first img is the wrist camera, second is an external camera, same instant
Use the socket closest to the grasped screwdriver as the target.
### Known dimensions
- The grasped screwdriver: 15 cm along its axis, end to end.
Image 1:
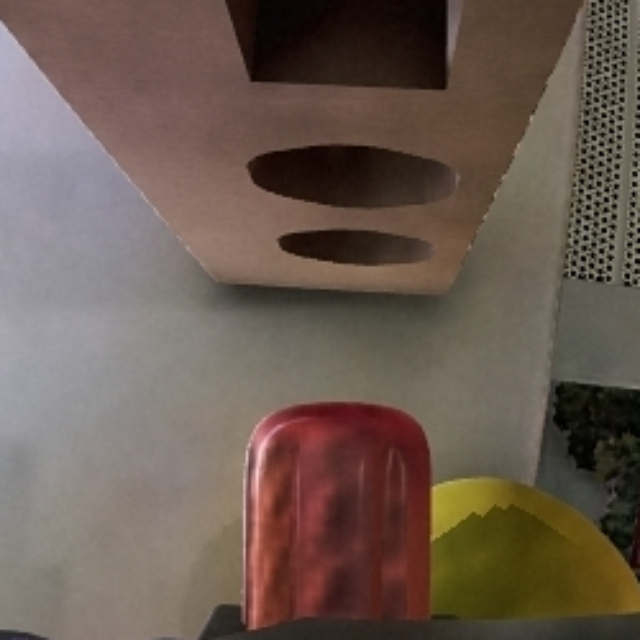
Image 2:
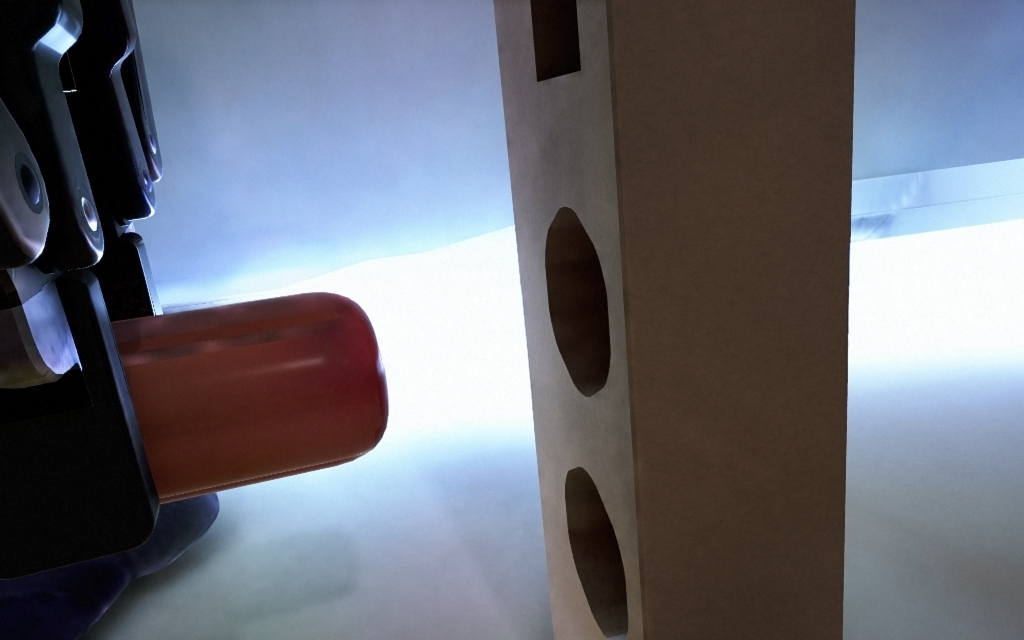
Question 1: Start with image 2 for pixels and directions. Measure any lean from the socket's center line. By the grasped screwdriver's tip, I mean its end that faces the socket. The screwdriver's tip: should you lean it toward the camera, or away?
toward

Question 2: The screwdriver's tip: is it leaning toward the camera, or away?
away

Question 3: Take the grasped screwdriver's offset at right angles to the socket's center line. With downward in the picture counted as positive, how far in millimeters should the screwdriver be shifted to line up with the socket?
-6 mm

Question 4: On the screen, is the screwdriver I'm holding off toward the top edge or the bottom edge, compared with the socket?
bottom

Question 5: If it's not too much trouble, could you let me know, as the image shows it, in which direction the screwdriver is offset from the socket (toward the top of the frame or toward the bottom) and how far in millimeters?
Toward the bottom of the frame, 6 mm

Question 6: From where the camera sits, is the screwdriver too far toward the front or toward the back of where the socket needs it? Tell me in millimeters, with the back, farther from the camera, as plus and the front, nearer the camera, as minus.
+2 mm

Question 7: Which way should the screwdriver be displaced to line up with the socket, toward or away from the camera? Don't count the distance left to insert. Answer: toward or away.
toward
